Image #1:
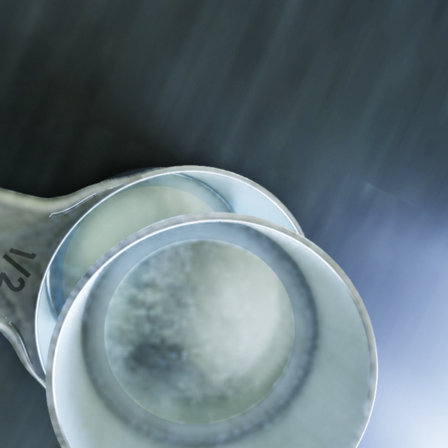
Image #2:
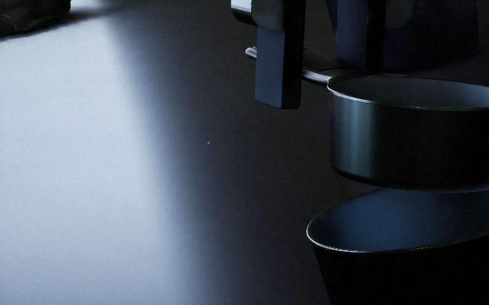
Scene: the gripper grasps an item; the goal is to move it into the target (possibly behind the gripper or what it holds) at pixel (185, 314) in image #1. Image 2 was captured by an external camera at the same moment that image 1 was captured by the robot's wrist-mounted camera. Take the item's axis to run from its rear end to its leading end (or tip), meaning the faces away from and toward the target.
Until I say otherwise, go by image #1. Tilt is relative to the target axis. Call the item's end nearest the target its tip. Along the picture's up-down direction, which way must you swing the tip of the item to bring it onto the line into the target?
Upward
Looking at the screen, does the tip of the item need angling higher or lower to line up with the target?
Higher
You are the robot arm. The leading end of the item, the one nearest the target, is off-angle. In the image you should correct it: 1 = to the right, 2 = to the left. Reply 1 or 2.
2
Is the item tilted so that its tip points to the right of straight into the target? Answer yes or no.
yes
